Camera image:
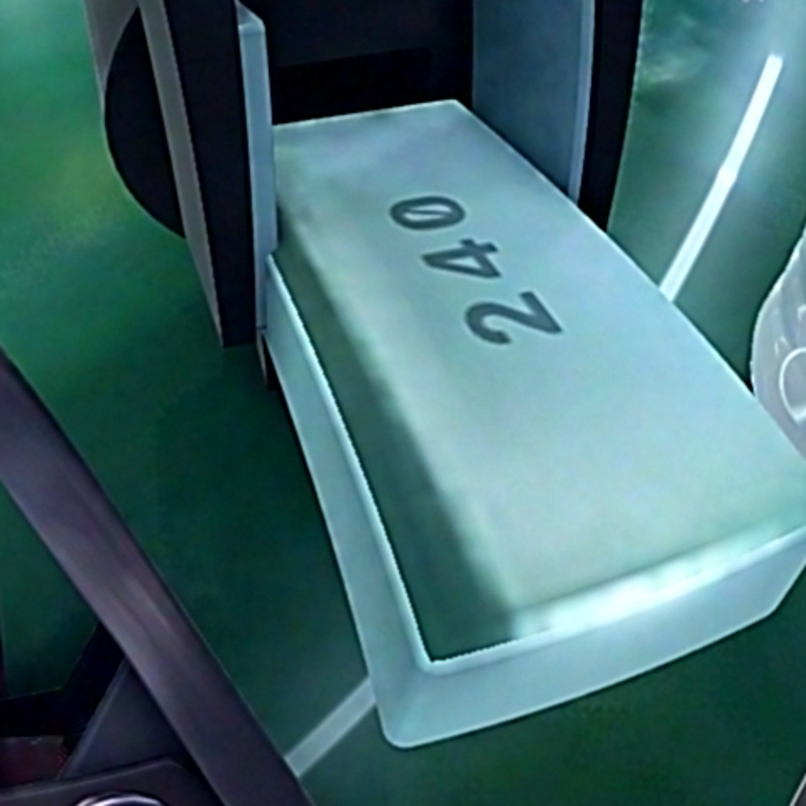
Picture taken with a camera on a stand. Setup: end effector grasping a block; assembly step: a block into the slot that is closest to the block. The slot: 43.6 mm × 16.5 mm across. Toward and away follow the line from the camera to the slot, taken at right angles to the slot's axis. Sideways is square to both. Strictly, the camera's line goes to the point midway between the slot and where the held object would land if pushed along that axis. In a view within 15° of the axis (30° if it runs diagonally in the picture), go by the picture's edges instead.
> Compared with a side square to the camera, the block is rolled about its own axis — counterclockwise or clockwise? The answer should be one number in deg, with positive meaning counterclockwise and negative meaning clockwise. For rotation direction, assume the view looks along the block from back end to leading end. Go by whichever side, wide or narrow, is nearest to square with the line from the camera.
-34
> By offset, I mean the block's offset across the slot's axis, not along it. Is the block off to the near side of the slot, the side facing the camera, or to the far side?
far
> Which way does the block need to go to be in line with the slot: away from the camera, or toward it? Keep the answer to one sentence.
It needs to go toward the camera.
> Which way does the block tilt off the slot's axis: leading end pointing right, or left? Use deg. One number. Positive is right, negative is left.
-6
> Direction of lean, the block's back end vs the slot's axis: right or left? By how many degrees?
6° right
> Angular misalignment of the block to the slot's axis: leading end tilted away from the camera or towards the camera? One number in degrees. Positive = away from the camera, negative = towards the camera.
12
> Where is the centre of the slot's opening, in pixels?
(314, 104)
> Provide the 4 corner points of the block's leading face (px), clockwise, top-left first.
(208, 131), (457, 95), (453, 181), (216, 219)
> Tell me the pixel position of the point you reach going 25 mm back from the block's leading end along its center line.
(397, 235)
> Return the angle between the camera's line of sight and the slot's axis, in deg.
39
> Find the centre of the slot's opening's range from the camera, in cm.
14.1 cm
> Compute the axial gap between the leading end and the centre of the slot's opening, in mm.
11.4
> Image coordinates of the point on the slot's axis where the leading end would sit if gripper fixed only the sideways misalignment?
(334, 145)
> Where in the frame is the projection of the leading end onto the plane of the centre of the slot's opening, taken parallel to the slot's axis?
(319, 116)
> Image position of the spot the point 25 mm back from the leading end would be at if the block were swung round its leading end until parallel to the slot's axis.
(391, 268)
